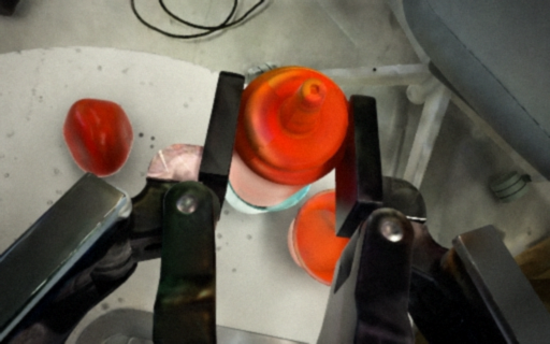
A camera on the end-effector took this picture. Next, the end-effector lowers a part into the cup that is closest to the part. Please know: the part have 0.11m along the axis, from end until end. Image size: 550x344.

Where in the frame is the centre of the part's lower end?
[264, 170]

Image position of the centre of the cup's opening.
[270, 166]

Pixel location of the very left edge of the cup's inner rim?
[226, 164]

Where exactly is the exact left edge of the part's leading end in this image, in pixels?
[228, 169]

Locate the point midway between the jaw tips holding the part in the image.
[294, 99]

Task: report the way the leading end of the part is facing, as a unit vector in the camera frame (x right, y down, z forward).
[-0.13, 0.08, 0.99]

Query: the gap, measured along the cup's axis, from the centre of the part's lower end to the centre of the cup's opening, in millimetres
22.9 mm

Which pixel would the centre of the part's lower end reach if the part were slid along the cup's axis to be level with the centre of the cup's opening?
[256, 179]

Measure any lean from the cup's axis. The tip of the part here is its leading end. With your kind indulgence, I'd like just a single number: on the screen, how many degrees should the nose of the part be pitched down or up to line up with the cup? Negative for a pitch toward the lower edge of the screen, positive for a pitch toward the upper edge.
-7°

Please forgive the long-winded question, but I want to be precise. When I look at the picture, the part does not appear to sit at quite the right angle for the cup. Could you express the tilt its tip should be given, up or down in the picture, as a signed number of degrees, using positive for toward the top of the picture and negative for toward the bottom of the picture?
-7°

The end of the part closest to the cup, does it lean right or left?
It leans right.

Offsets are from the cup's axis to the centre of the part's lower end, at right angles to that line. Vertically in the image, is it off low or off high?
Low

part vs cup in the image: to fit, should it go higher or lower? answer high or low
high
